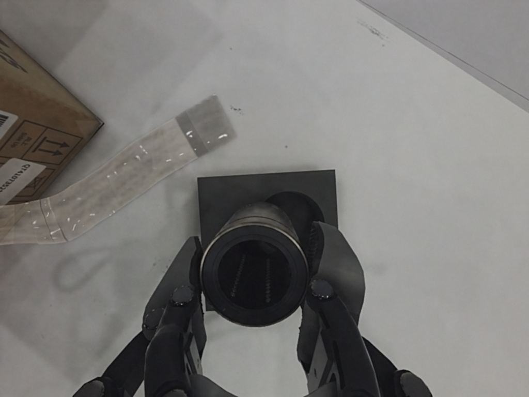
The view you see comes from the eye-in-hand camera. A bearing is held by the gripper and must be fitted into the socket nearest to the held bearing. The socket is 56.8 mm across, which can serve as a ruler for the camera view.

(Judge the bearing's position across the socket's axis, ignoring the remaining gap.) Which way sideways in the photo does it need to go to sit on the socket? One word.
right
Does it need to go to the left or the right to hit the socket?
right
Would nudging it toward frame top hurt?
No
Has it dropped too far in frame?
Yes
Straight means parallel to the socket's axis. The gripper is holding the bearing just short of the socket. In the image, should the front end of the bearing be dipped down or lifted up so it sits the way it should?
down
